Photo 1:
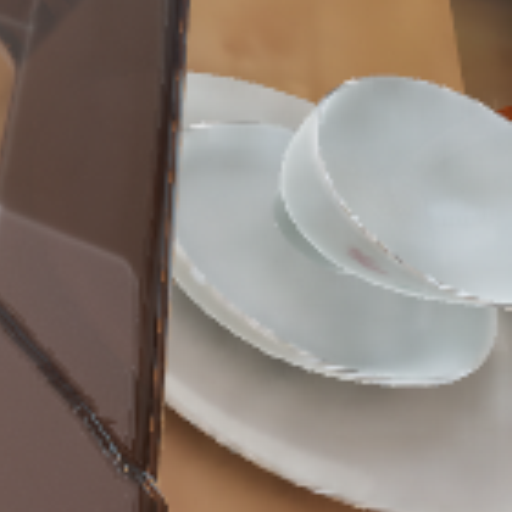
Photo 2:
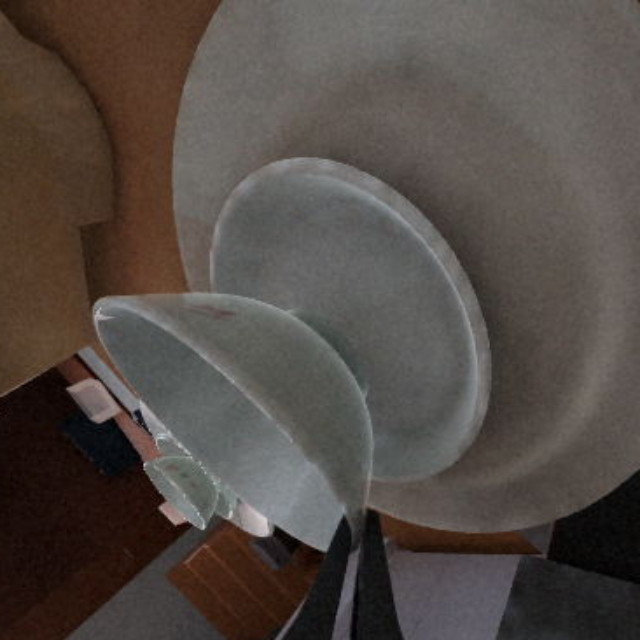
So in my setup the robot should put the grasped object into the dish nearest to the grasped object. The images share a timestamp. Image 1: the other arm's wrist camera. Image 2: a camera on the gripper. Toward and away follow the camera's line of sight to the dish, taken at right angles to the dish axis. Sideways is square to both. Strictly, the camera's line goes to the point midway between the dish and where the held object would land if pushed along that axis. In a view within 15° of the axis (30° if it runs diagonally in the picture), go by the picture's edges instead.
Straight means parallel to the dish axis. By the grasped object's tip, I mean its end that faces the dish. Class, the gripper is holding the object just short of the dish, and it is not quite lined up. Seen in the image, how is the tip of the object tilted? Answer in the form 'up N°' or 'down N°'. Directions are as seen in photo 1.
up 7°
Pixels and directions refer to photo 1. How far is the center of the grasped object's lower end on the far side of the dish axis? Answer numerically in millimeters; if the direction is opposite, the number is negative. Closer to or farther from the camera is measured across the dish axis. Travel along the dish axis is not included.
+5
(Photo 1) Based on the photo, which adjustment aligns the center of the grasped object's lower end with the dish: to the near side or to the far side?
near side
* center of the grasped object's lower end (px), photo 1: (324, 226)
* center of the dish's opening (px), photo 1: (317, 239)
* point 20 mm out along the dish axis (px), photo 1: (353, 222)
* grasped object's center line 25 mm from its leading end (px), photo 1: (375, 209)
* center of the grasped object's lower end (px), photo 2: (321, 361)
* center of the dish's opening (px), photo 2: (321, 362)
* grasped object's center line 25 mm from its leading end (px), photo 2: (283, 395)
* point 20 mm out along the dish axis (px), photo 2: (293, 383)
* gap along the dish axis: 5 mm
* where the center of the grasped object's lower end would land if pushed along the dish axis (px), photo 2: (327, 356)
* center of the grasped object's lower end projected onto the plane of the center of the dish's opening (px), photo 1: (316, 230)
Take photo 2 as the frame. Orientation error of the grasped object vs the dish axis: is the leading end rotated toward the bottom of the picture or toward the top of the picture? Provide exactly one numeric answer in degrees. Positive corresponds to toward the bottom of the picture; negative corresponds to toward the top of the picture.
-4
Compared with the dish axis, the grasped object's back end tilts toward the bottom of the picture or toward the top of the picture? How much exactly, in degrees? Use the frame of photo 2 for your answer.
4° down
